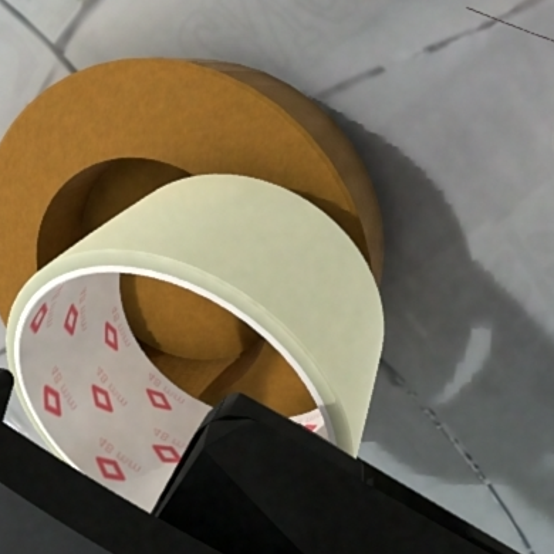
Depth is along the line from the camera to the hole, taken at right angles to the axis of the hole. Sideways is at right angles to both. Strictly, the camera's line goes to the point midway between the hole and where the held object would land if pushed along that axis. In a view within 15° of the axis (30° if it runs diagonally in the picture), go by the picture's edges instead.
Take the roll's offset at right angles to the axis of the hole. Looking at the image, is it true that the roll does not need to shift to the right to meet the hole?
Yes
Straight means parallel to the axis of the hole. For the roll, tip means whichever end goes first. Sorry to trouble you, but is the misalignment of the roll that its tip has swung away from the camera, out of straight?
No
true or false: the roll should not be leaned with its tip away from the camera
false
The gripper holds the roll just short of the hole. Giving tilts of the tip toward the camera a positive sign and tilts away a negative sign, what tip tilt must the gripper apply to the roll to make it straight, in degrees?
-4°
